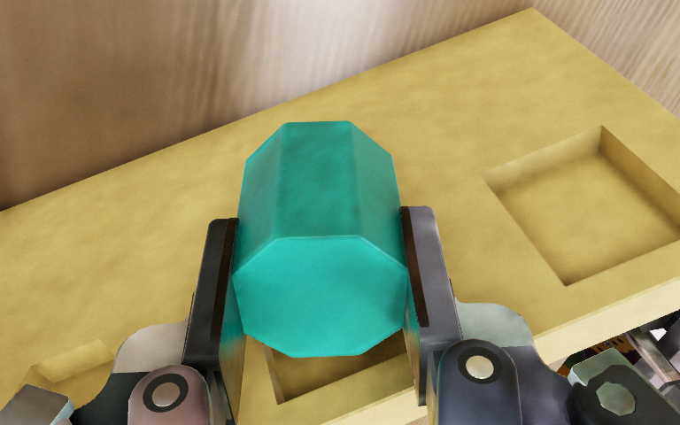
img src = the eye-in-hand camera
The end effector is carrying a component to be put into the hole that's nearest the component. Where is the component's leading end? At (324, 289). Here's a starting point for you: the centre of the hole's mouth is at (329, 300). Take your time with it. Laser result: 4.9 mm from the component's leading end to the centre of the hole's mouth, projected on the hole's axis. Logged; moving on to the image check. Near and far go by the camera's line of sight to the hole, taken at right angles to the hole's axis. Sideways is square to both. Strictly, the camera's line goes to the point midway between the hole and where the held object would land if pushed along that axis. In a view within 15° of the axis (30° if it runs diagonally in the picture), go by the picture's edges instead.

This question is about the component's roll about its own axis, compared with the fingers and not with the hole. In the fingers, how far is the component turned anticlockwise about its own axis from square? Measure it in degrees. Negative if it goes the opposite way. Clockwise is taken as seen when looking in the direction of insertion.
-1
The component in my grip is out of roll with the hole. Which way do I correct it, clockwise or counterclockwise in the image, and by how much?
Counterclockwise, by 15°.
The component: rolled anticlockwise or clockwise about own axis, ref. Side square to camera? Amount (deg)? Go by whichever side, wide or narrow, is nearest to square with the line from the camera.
1° clockwise
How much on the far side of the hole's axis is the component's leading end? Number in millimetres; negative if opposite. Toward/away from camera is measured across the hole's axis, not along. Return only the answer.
0.3
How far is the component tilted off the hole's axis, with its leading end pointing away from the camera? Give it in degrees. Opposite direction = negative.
-3
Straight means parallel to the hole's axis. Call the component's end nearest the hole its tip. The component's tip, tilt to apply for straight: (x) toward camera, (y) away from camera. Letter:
y
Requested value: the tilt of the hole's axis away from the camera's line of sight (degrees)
36
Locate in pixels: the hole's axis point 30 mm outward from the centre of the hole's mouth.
(298, 227)
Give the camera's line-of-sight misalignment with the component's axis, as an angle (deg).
42
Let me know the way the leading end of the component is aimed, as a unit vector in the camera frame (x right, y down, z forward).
[0.01, 0.76, 0.65]
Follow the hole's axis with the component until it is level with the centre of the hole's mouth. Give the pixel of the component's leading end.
(328, 299)
